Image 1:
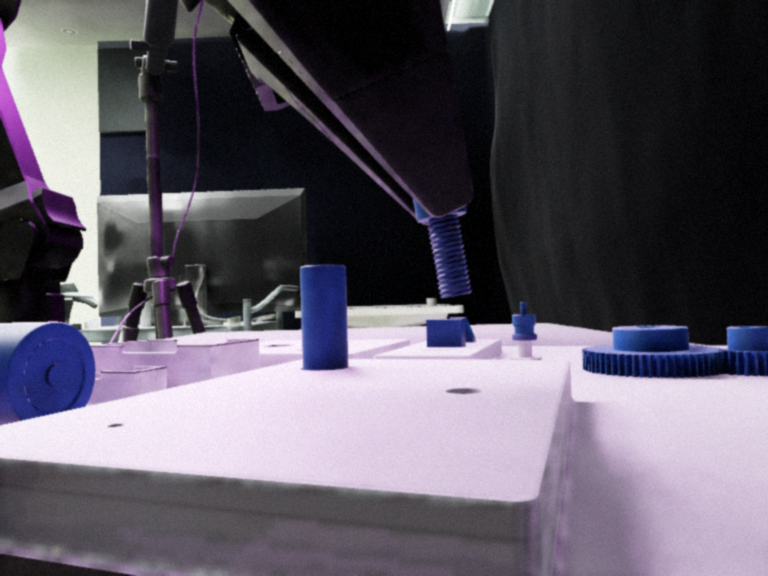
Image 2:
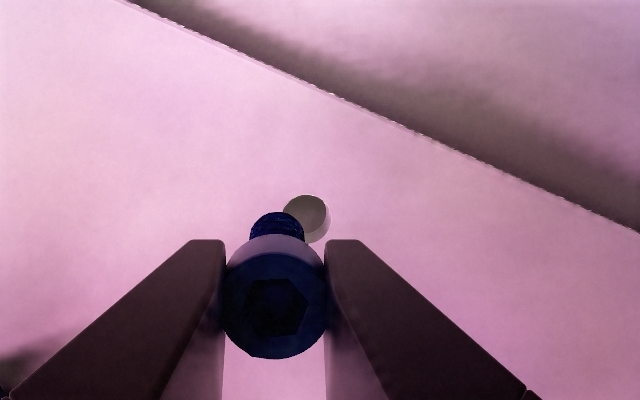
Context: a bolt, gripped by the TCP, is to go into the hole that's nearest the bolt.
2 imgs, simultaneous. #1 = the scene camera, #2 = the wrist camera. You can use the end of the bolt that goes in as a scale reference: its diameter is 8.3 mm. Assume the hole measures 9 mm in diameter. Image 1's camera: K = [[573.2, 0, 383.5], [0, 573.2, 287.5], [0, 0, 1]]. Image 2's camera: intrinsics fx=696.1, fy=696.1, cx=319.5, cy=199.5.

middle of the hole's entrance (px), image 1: (464, 390)
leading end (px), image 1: (456, 295)
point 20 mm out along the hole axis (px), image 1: (461, 309)
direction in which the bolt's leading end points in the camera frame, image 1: [0.17, 0.99, -0.02]
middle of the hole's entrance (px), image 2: (306, 219)
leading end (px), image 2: (277, 237)
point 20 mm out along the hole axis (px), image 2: (309, 232)
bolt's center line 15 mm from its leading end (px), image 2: (275, 268)
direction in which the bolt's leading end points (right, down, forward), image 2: [-0.04, -0.22, 0.97]
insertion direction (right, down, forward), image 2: [-0.05, -0.08, 1.00]
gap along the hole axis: 23.5 mm
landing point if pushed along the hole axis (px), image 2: (279, 220)
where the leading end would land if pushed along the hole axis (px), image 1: (459, 387)
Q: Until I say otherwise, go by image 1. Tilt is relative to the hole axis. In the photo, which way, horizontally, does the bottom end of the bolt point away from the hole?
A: Right
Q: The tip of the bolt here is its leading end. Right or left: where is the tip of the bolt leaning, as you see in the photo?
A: right
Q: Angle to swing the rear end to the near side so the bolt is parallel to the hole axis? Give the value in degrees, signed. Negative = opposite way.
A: -1
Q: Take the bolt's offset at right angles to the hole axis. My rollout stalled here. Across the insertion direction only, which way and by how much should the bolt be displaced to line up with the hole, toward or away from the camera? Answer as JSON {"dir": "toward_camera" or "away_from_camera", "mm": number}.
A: {"dir": "toward_camera", "mm": 4.8}
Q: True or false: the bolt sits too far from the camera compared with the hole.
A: True
